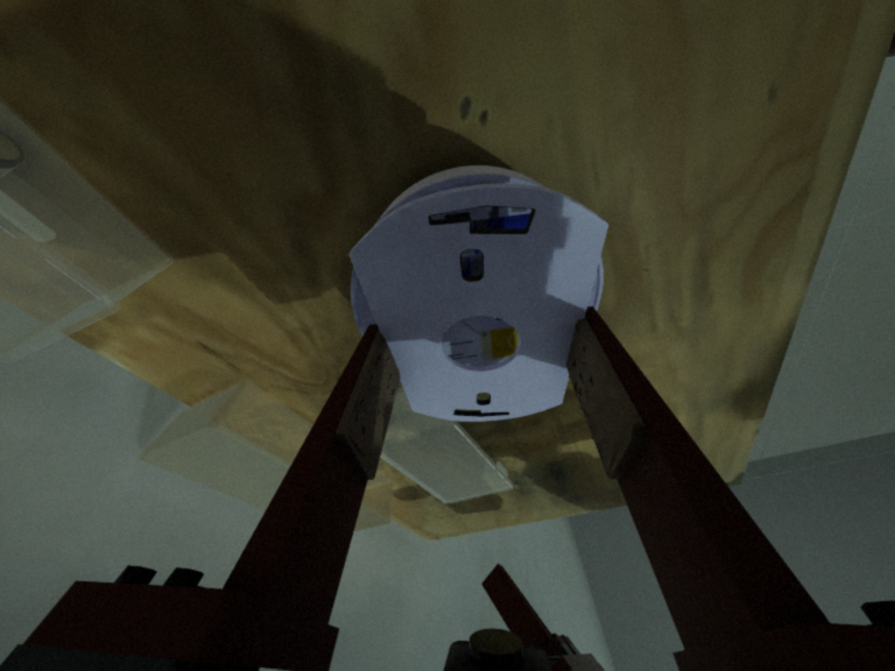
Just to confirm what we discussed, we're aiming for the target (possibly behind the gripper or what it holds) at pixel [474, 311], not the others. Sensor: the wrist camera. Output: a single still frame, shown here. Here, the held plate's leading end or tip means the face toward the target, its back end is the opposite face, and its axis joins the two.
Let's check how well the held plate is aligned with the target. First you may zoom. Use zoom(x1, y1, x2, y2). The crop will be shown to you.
zoom(190, 0, 660, 470)
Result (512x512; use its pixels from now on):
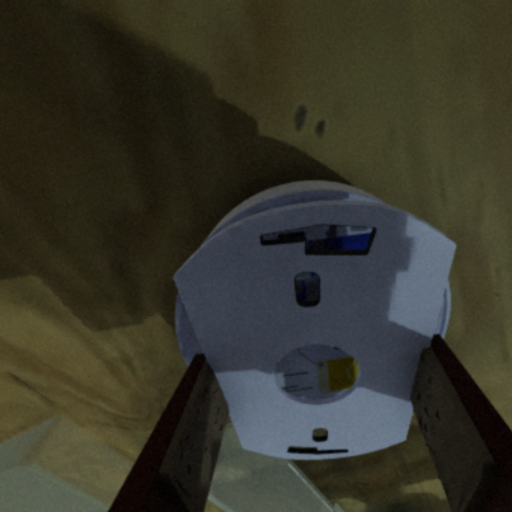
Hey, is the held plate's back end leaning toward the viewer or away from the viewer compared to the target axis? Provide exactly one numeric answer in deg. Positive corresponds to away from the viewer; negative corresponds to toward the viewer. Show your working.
If it were straight, the held plate would be seen about 41° from end-on
It's seen about 46° from end-on
Its back end leans 46 - 41 = 5° away from the viewer, so its leading end points toward the viewer
=> 5
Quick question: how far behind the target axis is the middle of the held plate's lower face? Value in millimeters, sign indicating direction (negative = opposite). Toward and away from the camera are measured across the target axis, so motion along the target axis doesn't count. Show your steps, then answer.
Leading end at (314, 373), target at (310, 339)
Gap along the axis ≈ 24.0 mm
Pushed straight on, it lands at (308, 330)
Its miss has a component of 9.5 px toward the viewer
Scale that way ≈ 2.29 px/mm
Offset = 9.5 / 2.29 = 4.1 mm
=> -4.1
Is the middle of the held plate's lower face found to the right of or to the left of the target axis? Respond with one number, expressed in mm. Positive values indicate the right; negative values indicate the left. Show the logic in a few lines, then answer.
Leading end at (314, 373), target at (310, 339)
Gap along the axis ≈ 24.0 mm
Pushed straight on, it lands at (308, 330)
Its miss has a component of 1.1 px to the left
Scale that way ≈ 2.76 px/mm
Offset = 1.1 / 2.76 = 0.4 mm
=> -0.4
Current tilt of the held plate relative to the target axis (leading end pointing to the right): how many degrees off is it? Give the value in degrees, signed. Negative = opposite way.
4
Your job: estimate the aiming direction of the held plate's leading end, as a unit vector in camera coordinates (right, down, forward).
[0.05, -0.70, 0.71]
